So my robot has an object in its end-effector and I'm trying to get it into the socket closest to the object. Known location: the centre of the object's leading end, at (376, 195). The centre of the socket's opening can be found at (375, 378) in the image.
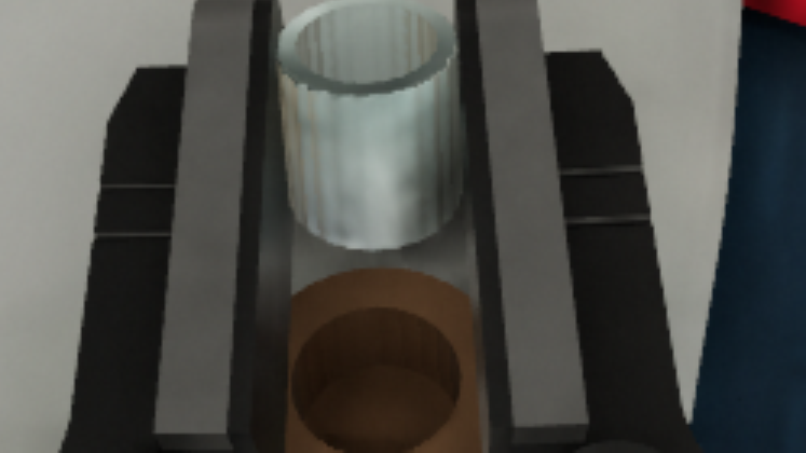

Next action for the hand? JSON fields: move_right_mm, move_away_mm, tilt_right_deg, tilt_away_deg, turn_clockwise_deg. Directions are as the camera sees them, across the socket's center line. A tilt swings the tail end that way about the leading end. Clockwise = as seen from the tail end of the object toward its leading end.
{"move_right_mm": -1.8, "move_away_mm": -4.3, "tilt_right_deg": -2, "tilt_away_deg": -9, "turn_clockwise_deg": 0}
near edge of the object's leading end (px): (383, 255)
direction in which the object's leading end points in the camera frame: [0.06, 0.89, 0.45]
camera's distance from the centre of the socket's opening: 14.7 cm
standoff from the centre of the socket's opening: 2.10 cm
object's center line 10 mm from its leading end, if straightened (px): (368, 117)
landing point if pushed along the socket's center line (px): (390, 338)
